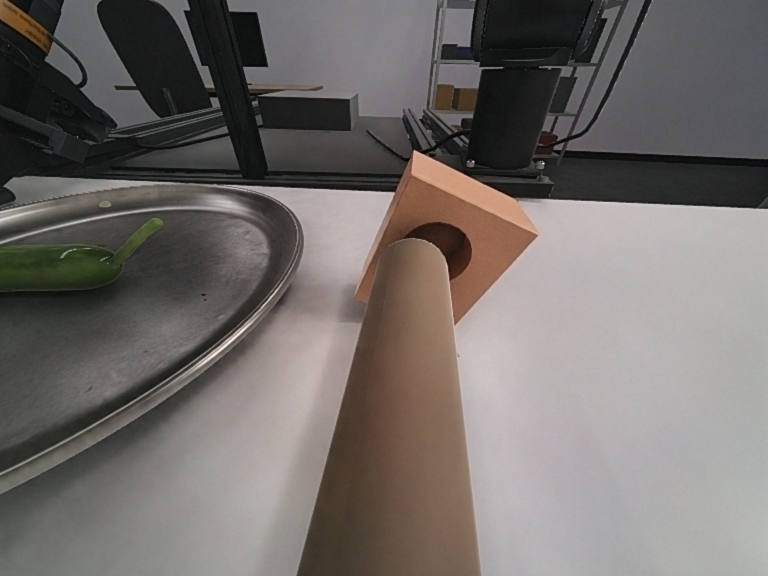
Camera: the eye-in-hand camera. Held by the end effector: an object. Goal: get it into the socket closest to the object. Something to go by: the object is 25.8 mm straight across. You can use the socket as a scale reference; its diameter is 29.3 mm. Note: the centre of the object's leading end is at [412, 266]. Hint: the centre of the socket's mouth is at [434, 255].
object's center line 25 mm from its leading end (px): [408, 311]
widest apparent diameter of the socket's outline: 74 px
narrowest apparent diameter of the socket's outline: 62 px
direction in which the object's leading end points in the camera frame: [0.13, -0.63, 0.77]
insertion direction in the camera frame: [0.11, -0.64, 0.76]

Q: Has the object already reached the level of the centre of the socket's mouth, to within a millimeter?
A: no
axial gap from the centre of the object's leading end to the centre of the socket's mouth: 0.0090 m
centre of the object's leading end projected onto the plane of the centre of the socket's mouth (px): [412, 253]

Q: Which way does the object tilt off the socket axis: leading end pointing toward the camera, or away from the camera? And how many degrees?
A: away, 1°

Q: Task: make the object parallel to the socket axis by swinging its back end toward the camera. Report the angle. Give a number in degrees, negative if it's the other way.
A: -1

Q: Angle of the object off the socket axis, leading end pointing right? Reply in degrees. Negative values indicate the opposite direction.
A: 1

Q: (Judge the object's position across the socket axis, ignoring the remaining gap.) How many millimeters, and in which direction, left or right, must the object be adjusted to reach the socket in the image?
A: 8.6 mm, right

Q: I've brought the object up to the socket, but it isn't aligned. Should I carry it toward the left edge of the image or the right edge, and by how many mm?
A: The right edge, 8.6 mm
